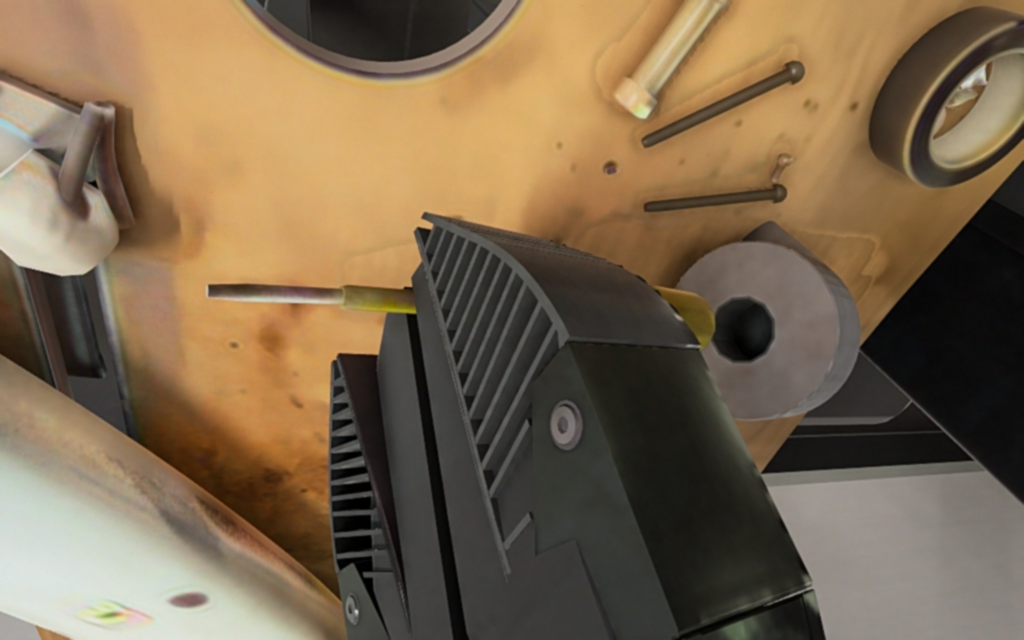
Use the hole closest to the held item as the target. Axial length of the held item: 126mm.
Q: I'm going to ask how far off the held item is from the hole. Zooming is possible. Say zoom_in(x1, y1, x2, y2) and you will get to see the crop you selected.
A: zoom_in(630, 240, 840, 450)
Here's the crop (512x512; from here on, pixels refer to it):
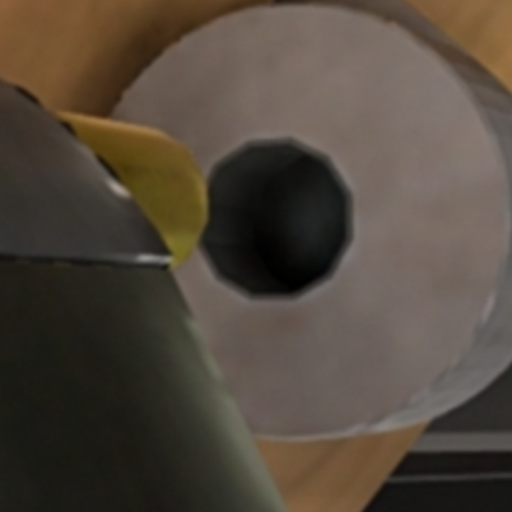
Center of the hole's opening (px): (270, 219)
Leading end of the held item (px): (148, 205)
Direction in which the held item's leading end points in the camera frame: [0.79, 0.05, 0.61]
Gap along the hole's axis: 0.0419 m

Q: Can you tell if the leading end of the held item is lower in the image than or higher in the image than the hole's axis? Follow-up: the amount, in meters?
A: 0.0000 m

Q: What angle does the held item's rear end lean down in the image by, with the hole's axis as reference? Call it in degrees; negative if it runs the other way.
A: +1

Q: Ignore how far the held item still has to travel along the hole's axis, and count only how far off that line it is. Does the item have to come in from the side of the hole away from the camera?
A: No

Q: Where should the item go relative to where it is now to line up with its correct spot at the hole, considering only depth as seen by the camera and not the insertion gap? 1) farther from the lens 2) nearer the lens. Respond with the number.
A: 1
